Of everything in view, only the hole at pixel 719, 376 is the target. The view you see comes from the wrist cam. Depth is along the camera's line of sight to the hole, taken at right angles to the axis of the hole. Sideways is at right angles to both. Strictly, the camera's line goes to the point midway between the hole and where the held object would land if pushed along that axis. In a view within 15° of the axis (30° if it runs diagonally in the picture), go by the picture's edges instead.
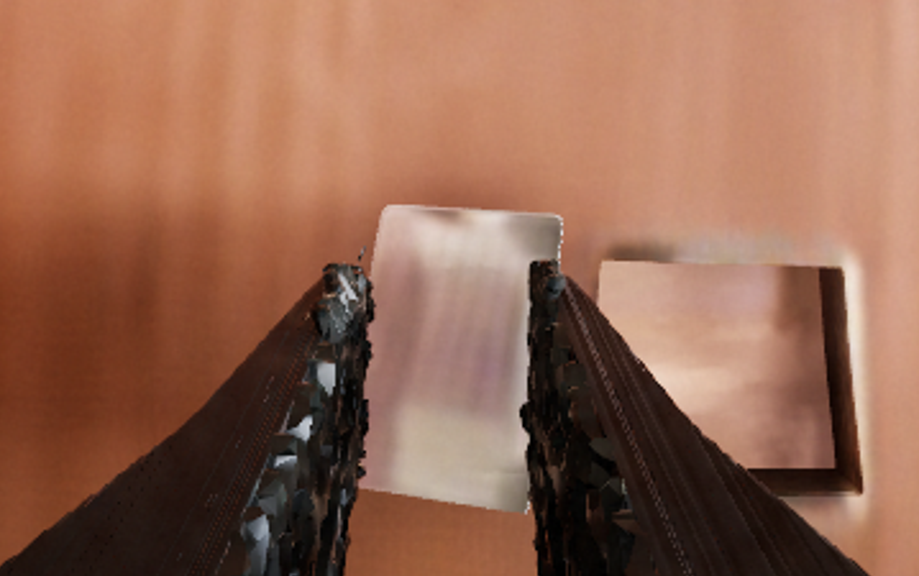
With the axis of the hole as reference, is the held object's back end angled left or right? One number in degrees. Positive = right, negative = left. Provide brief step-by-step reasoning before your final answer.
Leading end at [450, 340]
10 mm back along its center line: [449, 360]
If it were straight, that would be at [447, 362]
The difference has a component of 2.7 px right
At about 9.12 px/mm, that's 2.7 / 9.12 = 0.3 mm
Its back end leans asin(0.3 / 10) = 2° that way, so its leading end points left
So: 2

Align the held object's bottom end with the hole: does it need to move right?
yes

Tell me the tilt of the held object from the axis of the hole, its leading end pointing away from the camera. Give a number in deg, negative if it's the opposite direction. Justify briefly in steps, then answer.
Leading end at [450, 340]
10 mm back along its center line: [449, 360]
If it were straight, that would be at [447, 362]
The difference has a component of 1.1 px towards the camera
At about 9.24 px/mm, that's 1.1 / 9.24 = 0.1 mm
Its back end leans asin(0.1 / 10) = 1° that way, so its leading end points away from the camera
So: 1

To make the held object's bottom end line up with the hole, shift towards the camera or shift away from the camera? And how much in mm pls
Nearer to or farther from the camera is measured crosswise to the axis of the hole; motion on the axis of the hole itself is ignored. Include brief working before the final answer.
Leading end at [450, 340], hole at [719, 376]
Gap along the axis ≈ 12.2 mm
Pushed straight in, it lands at [453, 319]
Its miss has a component of 167.7 px towards the camera
Scale that way ≈ 7.58 px/mm
Offset = 167.7 / 7.58 = 22.1 mm
So: away, 22.1 mm

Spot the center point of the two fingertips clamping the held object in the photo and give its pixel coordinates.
[447, 310]

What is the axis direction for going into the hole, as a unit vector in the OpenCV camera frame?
[0.01, 0.06, 1.00]
